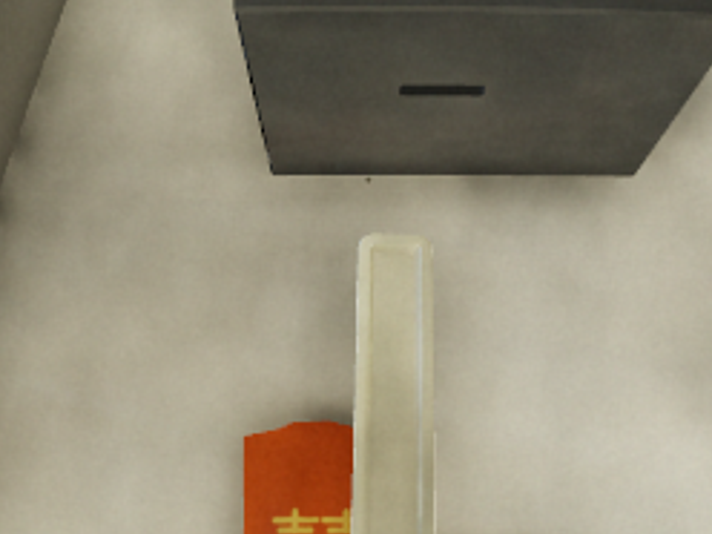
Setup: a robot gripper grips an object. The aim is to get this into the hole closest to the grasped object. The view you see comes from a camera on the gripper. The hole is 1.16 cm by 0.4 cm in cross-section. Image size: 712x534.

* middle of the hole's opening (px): [442, 90]
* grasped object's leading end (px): [395, 237]
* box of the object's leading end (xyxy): [358, 233, 432, 241]
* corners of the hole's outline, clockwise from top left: [400, 84], [486, 85], [483, 96], [399, 95]
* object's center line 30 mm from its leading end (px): [393, 469]
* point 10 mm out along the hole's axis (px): [444, 160]
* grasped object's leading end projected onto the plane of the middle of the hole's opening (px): [393, 86]
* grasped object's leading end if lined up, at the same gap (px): [446, 240]
